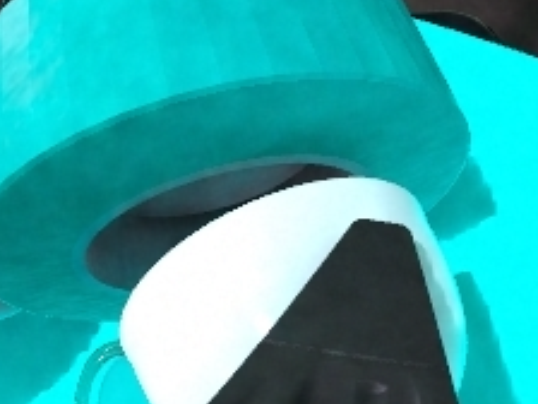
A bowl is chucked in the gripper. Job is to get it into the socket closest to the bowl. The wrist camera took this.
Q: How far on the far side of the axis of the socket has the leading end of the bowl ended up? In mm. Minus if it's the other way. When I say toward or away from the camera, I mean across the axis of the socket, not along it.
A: -16
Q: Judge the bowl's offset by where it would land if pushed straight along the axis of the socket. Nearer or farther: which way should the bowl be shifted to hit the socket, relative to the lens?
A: Farther
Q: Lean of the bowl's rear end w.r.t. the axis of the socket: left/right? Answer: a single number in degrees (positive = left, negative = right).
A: -8
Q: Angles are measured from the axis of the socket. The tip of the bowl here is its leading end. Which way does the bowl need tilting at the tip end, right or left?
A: Right
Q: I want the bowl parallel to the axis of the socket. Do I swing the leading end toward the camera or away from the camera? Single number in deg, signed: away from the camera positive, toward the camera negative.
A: -13
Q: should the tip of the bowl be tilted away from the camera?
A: no
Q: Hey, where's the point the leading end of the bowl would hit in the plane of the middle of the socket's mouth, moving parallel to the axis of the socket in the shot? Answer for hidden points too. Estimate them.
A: [254, 210]
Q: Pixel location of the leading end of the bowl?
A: [279, 293]
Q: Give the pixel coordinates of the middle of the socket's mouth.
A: [229, 240]
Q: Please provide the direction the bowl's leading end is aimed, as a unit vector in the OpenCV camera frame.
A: [-0.38, -0.67, 0.64]
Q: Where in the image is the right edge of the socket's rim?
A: [366, 199]
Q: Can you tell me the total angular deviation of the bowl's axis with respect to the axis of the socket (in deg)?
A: 15
